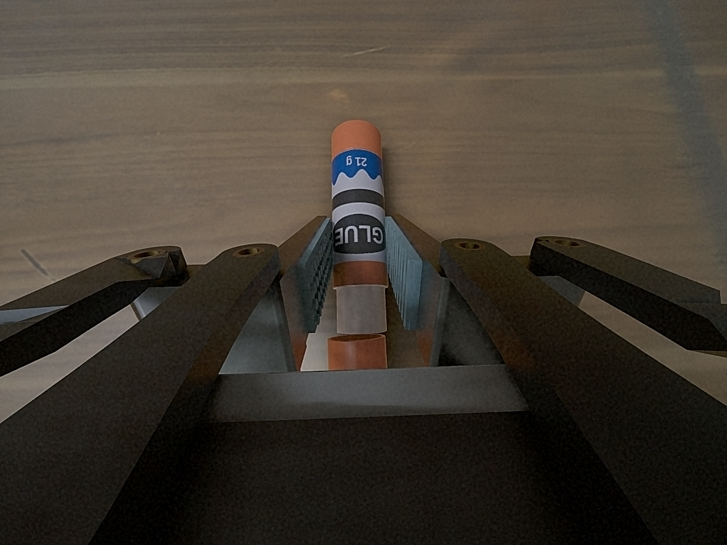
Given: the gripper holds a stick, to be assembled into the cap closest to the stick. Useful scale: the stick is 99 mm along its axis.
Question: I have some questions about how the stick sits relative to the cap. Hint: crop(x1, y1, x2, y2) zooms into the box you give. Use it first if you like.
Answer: crop(240, 160, 500, 420)
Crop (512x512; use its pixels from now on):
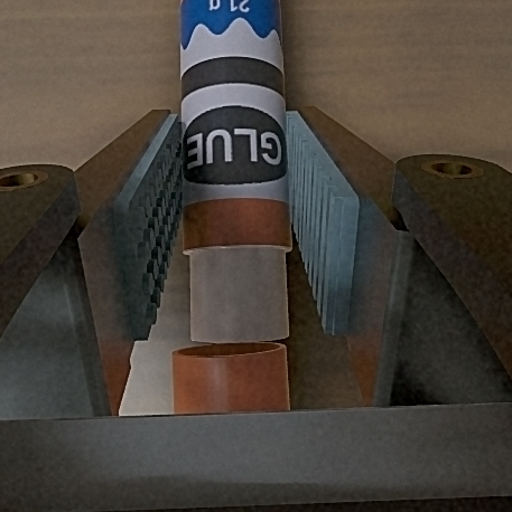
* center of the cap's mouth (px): x=229, y=348
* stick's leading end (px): x=240, y=337
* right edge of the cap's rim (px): x=280, y=345
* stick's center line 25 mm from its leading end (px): x=237, y=231
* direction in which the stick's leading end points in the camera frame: [0.03, 0.99, -0.15]
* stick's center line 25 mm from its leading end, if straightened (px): x=234, y=231
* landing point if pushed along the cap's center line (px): x=240, y=347
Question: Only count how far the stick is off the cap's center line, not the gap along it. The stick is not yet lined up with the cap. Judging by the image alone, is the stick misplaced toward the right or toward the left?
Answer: Toward the right
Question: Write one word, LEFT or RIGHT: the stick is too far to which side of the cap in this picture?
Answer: RIGHT
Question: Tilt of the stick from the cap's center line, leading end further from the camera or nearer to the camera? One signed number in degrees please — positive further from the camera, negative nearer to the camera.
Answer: 1
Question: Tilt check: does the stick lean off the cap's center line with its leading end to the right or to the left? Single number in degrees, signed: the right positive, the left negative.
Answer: -1
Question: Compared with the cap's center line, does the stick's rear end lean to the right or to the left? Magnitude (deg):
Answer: right, 1°
